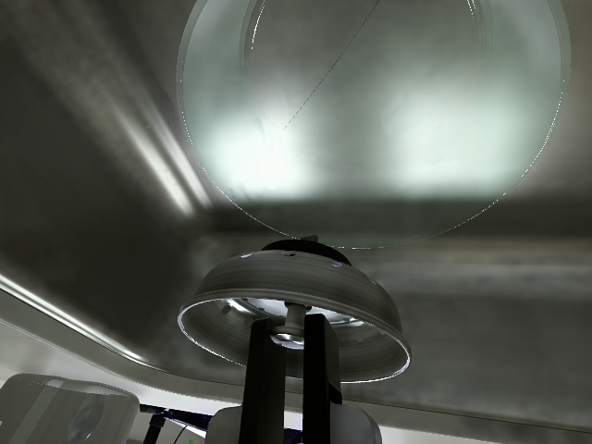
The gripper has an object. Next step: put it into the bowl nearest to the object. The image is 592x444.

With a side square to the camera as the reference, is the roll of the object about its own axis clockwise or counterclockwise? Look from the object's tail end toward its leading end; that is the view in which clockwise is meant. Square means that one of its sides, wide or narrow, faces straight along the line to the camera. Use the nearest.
Counterclockwise
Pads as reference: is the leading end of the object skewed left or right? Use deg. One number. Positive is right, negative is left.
+8
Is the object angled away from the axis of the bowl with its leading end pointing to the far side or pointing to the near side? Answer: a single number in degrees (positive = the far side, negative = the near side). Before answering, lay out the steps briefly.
Leading end at (309, 237)
30 mm back along its center line: (299, 299)
If it were straight, that would be at (299, 298)
The difference has a component of 0.4 px to the far side
At about 1.15 px/mm, that's 0.4 / 1.15 = 0.3 mm
Its tail end leans asin(0.3 / 30) = 1° that way, so its leading end points to the near side
=> -1
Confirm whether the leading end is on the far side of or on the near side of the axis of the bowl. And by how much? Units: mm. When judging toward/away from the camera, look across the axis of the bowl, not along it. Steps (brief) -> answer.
Leading end at (309, 237), bowl at (349, 146)
Gap along the axis ≈ 28.9 mm
Pushed straight in, it lands at (316, 192)
Its miss has a component of 49.5 px to the far side
Scale that way ≈ 1.64 px/mm
Offset = 49.5 / 1.64 = 30.2 mm
=> Far side, 30.2 mm
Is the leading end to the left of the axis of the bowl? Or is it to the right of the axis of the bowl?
Left
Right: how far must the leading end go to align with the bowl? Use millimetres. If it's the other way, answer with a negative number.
+12.1
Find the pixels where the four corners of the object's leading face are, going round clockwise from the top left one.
(300, 237), (316, 234), (318, 237), (302, 240)
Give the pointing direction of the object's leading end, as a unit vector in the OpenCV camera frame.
[0.16, -0.77, 0.62]
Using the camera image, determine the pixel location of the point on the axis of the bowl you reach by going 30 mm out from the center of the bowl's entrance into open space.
(345, 195)
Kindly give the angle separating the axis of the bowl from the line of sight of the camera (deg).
36°
